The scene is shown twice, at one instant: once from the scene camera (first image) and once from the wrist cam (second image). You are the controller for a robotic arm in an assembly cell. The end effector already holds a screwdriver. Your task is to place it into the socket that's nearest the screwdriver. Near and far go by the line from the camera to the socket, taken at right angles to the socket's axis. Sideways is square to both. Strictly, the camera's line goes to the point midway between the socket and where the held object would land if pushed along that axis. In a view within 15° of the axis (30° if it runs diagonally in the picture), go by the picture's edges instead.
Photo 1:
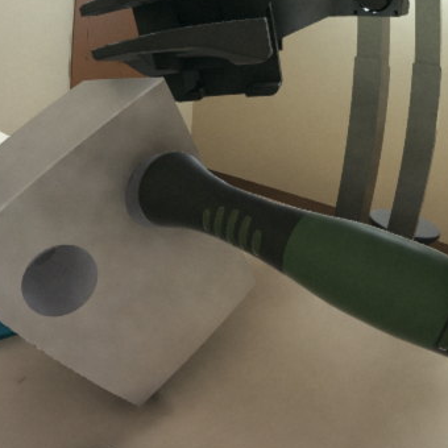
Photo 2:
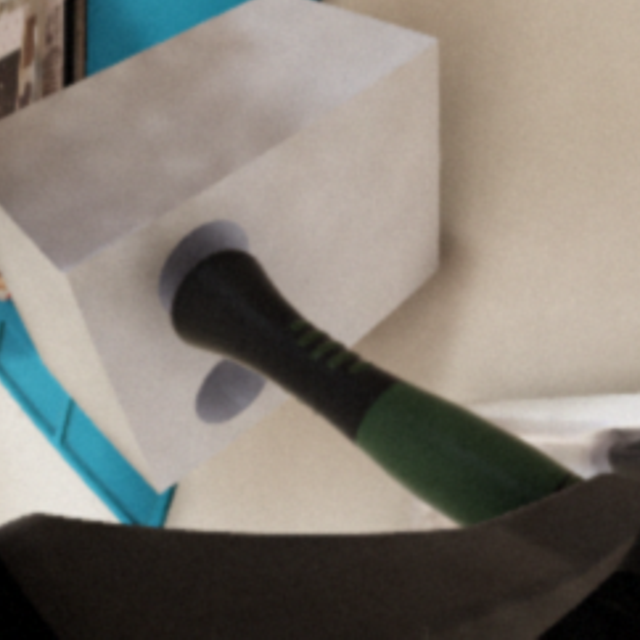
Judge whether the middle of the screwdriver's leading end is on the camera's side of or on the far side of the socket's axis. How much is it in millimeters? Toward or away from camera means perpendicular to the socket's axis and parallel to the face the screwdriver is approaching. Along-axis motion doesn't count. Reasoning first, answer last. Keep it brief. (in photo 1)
Photo 1: leading end at (165, 186), socket at (158, 191)
Photo 2: leading end at (208, 291), socket at (205, 271)
Let g be the gap along the axis, d the offset away from photo 1's camera, and s the offset downward in photo 1
s ≈ -1.8 mm
In photo 1 it looks 0.9 mm out along the axis: 0.63 g + 0.78 d + 0.01 s = 0.9
In photo 2 it looks 2.4 mm across the axis (down is positive): -1.0 d - 0.04 s = 2.4
Solving: g = 4.3 mm, d = -2.3 mm
So: camera's side, 2.3 mm
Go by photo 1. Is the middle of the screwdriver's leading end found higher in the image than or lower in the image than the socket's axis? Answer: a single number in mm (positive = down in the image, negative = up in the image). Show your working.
Leading end at (165, 186), socket at (158, 191)
Gap along the axis ≈ 4.4 mm
Pushed straight in, it lands at (154, 182)
Its miss has a component of 7.1 px up in the image
Scale that way ≈ 4.04 px/mm
Offset = 7.1 / 4.04 = 1.8 mm
So: -1.8
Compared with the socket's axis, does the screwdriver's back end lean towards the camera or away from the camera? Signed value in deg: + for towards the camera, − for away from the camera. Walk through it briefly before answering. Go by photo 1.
Leading end at (165, 186)
50 mm back along its center line: (372, 275)
If it were straight, that would be at (371, 274)
The difference has a component of 0.7 px away from the camera
At about 1.32 px/mm, that's 0.7 / 1.32 = 0.5 mm
Its back end leans asin(0.5 / 50) = 1° that way, so its leading end points towards the camera
So: -1
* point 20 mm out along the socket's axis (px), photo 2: (287, 331)
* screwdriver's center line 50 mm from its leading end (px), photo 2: (461, 464)
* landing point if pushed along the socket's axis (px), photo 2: (191, 278)
